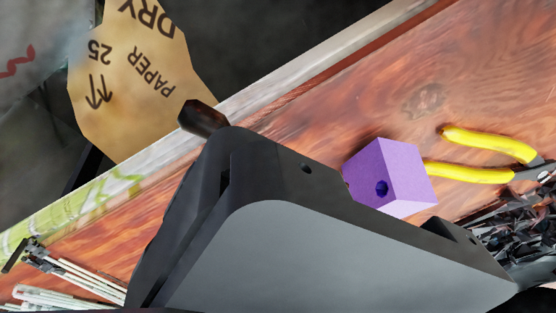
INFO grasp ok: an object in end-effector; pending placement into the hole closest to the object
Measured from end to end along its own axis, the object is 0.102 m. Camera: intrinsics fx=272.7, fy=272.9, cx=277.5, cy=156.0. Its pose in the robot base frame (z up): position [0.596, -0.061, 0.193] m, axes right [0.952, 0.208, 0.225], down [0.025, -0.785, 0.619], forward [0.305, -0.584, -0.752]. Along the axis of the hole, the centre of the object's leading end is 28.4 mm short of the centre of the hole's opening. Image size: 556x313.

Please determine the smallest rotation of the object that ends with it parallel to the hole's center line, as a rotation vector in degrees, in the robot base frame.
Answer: [2, 13, 11]

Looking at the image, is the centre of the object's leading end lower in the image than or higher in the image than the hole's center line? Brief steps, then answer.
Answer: Leading end at [345, 188], hole at [381, 188]
Gap along the axis ≈ 28.4 mm
Pushed straight in, it lands at [381, 192]
Its miss has a component of 3.5 px toward the bottom of the picture
Scale that way ≈ 1.56 px/mm
Offset = 3.5 / 1.56 = 2.2 mm
=> Lower

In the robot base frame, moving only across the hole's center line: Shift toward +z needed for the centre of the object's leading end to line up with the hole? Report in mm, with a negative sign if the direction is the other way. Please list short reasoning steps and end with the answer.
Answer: Move toward the bottom of the picture ≈ -2.3 mm, along [-0.11, -0.75, 0.65]
Move further from the camera ≈ -0.5 mm, along [-0.09, -0.64, -0.76]
z: -2.3 × 0.65 + -0.5 × -0.76 = -1.1 mm
=> -1.1

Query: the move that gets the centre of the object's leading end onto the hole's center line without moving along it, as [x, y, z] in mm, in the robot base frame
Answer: [0.3, 2.0, -1.1]

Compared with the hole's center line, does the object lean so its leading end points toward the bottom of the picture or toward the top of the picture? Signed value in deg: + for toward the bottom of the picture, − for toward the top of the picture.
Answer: 17

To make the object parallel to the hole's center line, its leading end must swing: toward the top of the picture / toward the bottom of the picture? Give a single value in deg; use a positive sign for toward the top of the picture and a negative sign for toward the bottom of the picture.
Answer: 17

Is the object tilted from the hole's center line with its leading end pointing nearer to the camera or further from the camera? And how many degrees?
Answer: Nearer, 3°

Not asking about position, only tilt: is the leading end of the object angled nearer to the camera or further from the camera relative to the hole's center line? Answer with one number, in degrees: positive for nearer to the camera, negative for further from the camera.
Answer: 3

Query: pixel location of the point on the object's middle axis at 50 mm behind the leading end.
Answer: [273, 154]

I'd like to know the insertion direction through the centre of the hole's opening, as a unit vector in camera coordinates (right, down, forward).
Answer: [0.91, 0.13, 0.38]

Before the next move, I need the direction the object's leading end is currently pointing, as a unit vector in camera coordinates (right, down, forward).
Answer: [0.86, 0.41, 0.30]

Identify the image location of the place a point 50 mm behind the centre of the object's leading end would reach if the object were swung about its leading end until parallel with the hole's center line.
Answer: [268, 180]

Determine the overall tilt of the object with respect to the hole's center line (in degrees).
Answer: 17°
